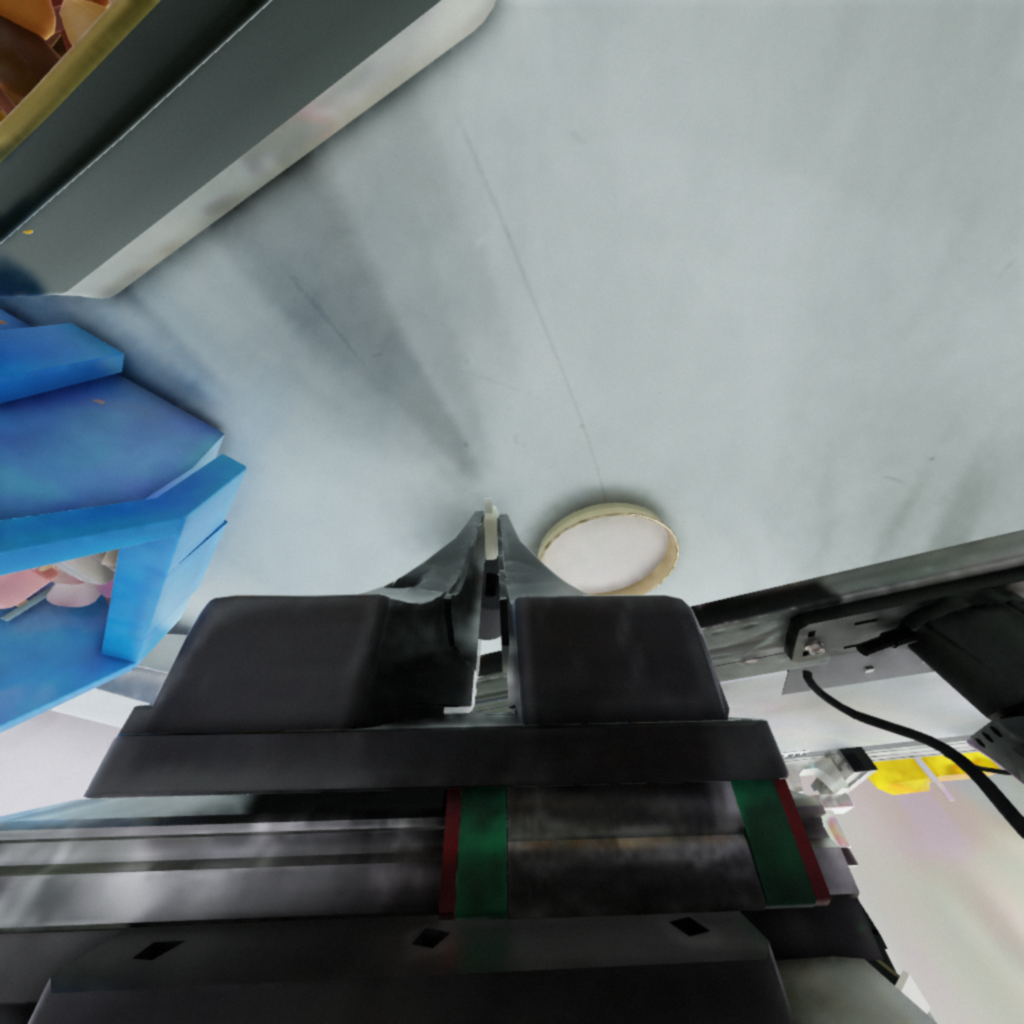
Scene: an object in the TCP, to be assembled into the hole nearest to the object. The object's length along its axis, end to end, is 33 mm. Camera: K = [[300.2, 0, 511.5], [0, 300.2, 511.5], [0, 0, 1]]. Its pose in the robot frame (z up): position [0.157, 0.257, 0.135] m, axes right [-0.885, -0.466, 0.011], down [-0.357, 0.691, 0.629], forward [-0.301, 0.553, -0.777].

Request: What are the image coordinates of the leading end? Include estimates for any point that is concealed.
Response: [492, 555]
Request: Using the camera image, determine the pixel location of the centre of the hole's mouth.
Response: [492, 584]
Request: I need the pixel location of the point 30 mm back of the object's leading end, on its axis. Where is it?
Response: [490, 504]
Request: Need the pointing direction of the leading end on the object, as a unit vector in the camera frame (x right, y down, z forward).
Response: [-0.01, 0.86, 0.51]
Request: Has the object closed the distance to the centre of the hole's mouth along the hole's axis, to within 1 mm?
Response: no
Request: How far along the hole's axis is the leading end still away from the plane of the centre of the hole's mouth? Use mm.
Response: 22.0 mm
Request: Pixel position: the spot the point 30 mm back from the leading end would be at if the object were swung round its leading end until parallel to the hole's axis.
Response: [500, 510]
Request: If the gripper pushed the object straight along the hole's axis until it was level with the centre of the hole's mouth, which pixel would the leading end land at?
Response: [487, 581]
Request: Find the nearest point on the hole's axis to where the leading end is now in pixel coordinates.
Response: [497, 558]
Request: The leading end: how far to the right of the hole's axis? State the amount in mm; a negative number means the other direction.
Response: -3.2
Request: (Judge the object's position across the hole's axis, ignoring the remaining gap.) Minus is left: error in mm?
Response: -3.2 mm
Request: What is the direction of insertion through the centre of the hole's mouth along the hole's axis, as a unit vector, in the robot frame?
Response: [-0.31, 0.95, 0.00]
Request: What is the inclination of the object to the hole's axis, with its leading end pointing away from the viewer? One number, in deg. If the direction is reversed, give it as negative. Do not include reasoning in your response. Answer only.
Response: -8
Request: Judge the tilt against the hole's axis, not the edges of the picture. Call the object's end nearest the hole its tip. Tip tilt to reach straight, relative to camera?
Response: 8° away from the camera.
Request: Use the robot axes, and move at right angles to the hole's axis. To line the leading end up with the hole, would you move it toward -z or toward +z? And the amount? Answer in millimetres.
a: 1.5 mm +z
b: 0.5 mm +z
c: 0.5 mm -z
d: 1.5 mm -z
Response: a
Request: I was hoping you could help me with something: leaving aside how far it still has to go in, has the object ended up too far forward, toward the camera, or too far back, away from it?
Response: back
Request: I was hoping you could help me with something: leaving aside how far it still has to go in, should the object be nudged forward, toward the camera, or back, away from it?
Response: forward
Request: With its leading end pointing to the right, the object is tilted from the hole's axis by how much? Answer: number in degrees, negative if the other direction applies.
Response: 10
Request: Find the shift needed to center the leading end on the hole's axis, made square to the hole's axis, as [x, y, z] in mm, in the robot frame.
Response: [-2.9, -1.0, 1.5]
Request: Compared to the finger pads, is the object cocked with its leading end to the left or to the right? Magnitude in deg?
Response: 0°
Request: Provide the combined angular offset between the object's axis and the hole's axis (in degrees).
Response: 12°
